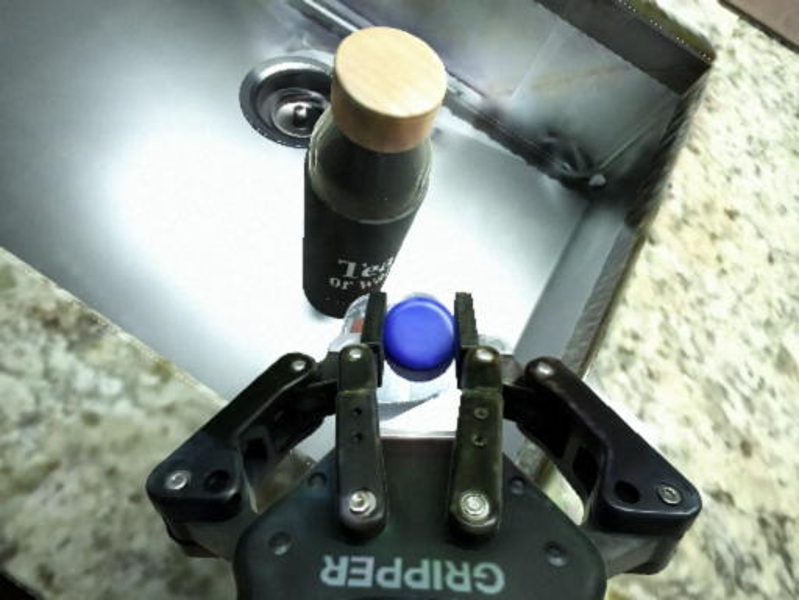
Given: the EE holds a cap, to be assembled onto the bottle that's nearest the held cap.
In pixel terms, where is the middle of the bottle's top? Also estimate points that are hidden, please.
x=422, y=317

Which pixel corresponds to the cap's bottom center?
x=419, y=346

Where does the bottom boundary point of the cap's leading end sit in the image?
x=419, y=382

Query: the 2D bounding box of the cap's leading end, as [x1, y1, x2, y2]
[383, 312, 455, 382]

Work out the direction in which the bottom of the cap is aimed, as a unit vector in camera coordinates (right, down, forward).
[0.04, 0.36, 0.93]

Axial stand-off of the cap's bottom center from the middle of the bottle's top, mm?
6 mm

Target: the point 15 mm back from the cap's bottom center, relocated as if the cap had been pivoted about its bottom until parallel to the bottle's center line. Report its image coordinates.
x=428, y=337

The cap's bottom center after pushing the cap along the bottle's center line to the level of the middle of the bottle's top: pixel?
x=416, y=349

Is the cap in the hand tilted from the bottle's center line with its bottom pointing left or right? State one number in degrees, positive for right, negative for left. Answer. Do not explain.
14

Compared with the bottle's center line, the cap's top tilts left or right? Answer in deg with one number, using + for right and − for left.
-14

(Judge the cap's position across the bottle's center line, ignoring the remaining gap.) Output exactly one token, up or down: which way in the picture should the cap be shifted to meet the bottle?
up

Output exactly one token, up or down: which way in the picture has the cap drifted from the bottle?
down

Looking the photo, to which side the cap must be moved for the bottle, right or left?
Right

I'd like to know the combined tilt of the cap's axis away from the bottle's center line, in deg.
14
